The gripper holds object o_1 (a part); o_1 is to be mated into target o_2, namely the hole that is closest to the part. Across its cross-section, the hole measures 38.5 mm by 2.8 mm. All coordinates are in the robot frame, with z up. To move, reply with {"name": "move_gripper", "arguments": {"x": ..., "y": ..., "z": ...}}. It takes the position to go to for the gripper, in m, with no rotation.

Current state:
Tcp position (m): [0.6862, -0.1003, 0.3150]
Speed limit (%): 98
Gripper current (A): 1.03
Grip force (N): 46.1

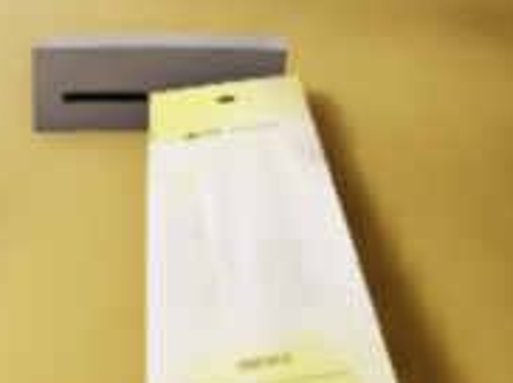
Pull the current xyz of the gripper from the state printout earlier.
[0.6862, -0.1003, 0.3150]
